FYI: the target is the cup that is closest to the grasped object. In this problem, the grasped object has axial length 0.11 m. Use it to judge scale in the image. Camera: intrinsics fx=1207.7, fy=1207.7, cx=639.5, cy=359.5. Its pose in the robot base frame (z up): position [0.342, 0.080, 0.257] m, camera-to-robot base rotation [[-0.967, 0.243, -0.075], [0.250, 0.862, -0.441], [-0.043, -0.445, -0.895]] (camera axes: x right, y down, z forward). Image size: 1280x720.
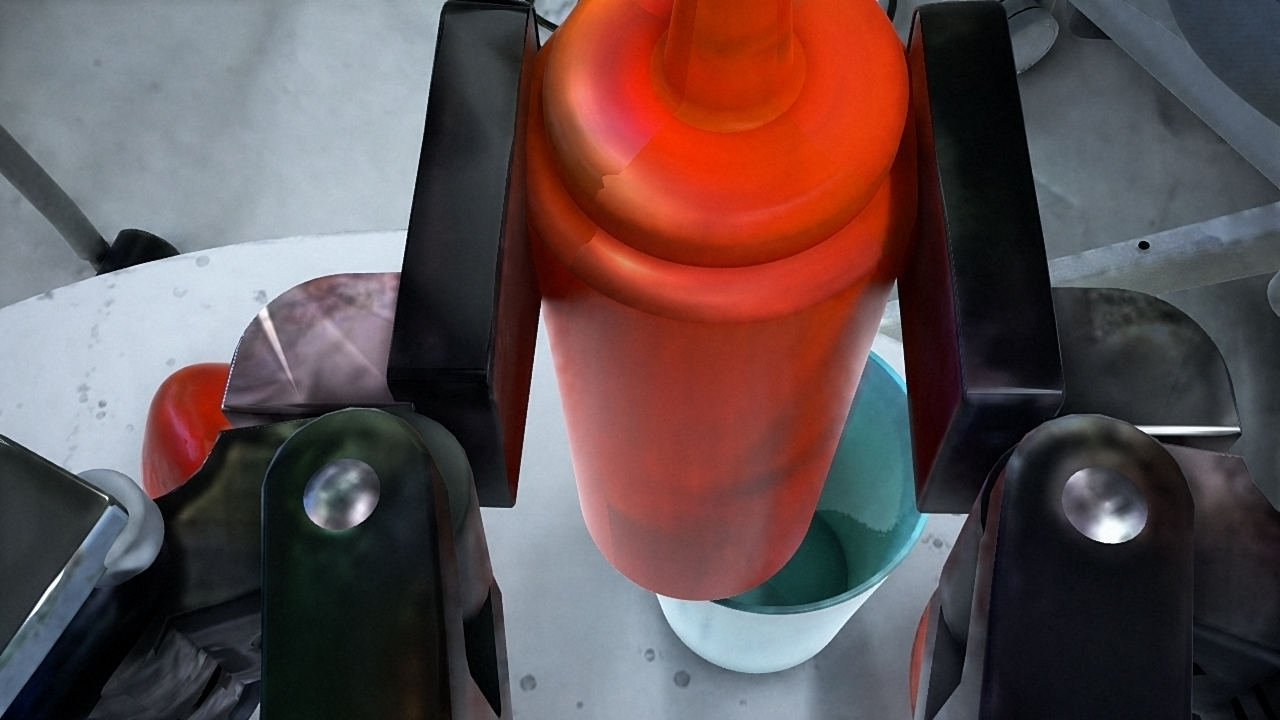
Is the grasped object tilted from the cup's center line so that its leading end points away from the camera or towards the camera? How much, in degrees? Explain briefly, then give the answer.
If it were straight, the grasped object would be seen about 21° from end-on
It's seen about 16° from end-on
Its back end leans 21 - 16 = 5° towards the camera, so its leading end points away from the camera
Answer: 5° away
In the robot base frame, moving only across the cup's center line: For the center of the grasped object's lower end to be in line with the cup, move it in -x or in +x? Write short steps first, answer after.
Move right ≈ 10.7 mm, along [-0.94, 0.35, 0.00]
Move away from the camera ≈ 6.9 mm, along [-0.35, -0.94, 0.00]
x: 10.7 × -0.94 + 6.9 × -0.35 = -12.5 mm
Answer: -x
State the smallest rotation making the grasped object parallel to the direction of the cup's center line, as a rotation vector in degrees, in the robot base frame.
[5, 1, 0]
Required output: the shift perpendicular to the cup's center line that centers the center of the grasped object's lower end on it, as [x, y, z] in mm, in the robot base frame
[-12.4, -2.7, 0.0]
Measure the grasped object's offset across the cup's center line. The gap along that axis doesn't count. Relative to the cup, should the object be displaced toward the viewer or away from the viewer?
Away from the viewer
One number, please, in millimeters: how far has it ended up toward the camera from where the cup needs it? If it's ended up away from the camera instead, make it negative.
+6.9 mm
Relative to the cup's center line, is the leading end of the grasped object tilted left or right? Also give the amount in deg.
3° left
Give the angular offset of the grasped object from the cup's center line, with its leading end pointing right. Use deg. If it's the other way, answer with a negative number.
-3
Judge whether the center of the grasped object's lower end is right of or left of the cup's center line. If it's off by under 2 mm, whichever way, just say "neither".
left
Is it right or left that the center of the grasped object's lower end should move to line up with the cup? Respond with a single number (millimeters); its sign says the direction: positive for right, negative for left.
10.7
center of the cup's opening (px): (772, 457)
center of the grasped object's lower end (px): (697, 484)
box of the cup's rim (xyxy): [618, 324, 929, 605]
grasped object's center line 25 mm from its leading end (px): (705, 429)
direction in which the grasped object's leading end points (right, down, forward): [0.00, 0.37, 0.93]
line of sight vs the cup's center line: 22°
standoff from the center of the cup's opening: 4.2 mm
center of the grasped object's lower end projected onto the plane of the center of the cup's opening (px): (697, 494)
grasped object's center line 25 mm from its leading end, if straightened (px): (697, 414)
